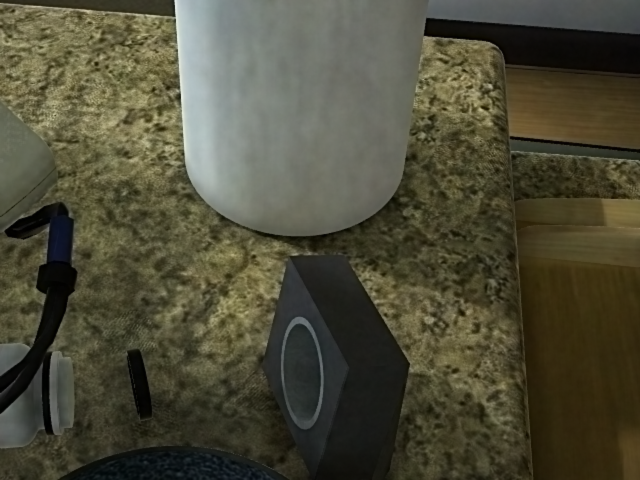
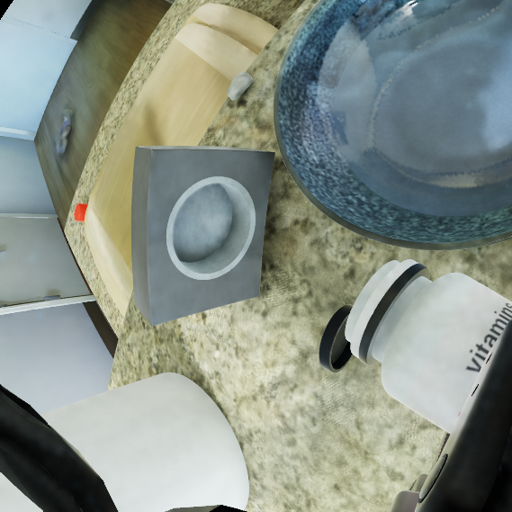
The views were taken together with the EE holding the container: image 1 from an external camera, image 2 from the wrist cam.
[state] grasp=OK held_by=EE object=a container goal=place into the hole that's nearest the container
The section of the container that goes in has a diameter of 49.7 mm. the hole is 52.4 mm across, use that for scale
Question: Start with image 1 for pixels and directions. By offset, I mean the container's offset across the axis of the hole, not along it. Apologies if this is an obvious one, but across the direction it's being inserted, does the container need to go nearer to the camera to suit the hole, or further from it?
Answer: further
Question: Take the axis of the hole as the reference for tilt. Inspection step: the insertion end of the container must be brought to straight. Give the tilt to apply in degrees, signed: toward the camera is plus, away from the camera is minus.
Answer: -16.1°
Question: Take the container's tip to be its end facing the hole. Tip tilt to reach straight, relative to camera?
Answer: 16.1° away from the camera.
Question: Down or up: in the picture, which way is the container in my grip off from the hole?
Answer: down
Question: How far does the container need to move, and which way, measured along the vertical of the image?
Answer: 2.4 mm toward the top
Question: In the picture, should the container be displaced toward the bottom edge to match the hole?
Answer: No
